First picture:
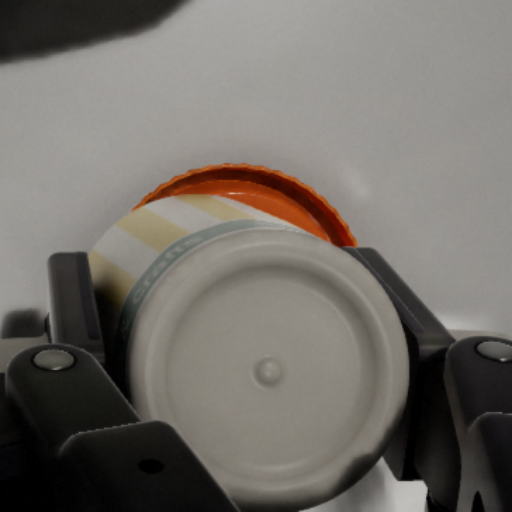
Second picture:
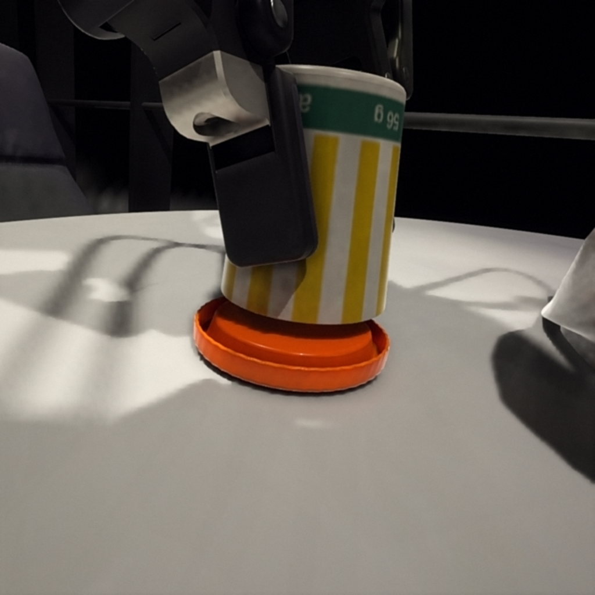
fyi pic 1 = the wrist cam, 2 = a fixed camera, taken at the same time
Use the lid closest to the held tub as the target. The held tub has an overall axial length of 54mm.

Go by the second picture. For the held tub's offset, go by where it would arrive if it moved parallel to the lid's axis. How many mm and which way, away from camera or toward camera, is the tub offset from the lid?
8.9 mm away from the camera.
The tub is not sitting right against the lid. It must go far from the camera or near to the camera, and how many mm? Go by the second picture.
Near to the camera, by 8.9 mm.
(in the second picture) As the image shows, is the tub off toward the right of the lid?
Yes
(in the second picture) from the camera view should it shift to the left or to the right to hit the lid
to the left
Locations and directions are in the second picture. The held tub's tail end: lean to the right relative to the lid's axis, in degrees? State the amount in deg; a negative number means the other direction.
-1
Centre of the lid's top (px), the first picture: (236, 300)
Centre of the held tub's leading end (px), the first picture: (195, 320)
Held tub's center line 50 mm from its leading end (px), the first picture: (265, 368)
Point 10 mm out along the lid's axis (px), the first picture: (248, 305)
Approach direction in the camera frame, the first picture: [-0.05, 0.03, 1.00]
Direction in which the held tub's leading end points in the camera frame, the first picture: [-0.07, 0.01, 1.00]
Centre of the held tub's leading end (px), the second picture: (303, 292)
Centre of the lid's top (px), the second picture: (294, 318)
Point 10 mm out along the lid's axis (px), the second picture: (299, 282)
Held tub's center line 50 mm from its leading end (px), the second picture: (326, 101)
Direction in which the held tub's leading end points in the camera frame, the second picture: [-0.11, 0.94, 0.32]
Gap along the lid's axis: 4.7 mm
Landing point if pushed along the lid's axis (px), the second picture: (301, 308)
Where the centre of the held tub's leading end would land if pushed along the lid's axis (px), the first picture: (191, 317)
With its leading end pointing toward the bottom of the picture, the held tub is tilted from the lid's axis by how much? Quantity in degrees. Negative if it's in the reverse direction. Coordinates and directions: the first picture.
-1
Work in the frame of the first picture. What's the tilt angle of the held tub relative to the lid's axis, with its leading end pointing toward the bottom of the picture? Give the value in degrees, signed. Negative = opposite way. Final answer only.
-1
